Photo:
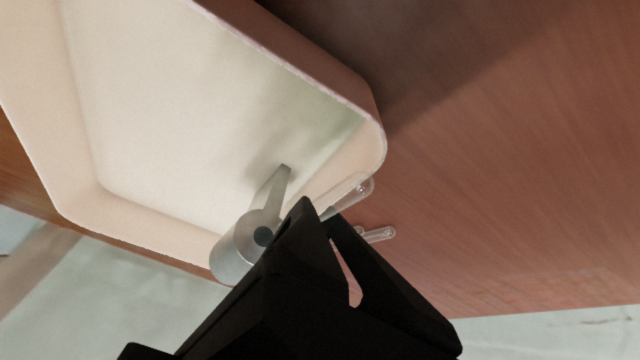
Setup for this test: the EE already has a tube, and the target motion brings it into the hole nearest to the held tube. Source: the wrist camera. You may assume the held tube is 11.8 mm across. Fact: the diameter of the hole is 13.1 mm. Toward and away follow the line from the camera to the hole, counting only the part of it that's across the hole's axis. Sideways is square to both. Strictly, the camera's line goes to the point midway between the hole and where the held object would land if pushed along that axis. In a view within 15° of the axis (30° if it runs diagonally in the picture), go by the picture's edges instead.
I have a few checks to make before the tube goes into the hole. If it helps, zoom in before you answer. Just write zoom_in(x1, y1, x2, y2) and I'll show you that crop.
zoom_in(220, 190, 320, 290)
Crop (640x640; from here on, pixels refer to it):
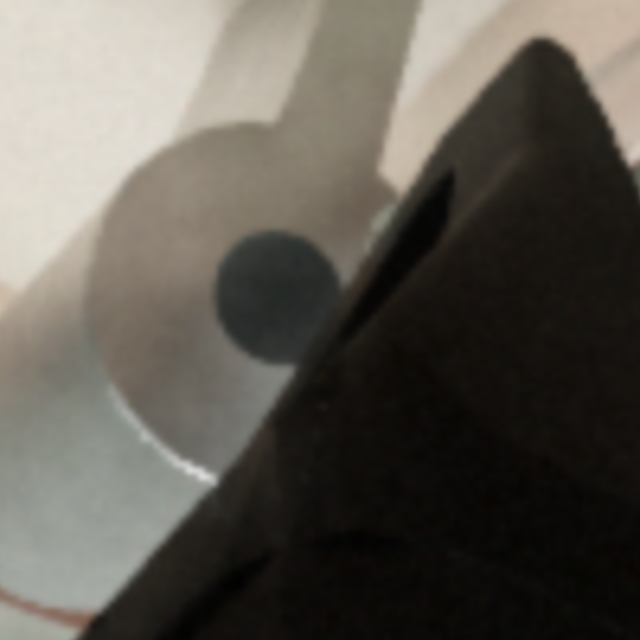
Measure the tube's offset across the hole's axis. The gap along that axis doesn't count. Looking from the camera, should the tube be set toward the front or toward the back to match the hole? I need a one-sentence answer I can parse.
It should be set toward the front.
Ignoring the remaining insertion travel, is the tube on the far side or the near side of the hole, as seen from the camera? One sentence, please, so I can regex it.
It is on the far side.
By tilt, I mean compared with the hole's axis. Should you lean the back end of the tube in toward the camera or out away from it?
away
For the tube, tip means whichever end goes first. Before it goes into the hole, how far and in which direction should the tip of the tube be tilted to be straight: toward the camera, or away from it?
4° toward the camera
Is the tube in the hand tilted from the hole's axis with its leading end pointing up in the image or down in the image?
up
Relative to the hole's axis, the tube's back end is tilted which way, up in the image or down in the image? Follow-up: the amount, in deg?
2° down
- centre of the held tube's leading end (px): (420, 260)
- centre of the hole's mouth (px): (280, 297)
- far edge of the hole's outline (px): (330, 261)
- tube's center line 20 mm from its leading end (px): (525, 195)
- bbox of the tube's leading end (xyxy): [364, 200, 475, 322]
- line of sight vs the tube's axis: 31°
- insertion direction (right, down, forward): [-0.57, 0.48, 0.67]
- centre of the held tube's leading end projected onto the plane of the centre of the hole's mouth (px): (381, 288)
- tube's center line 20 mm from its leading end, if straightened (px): (530, 181)
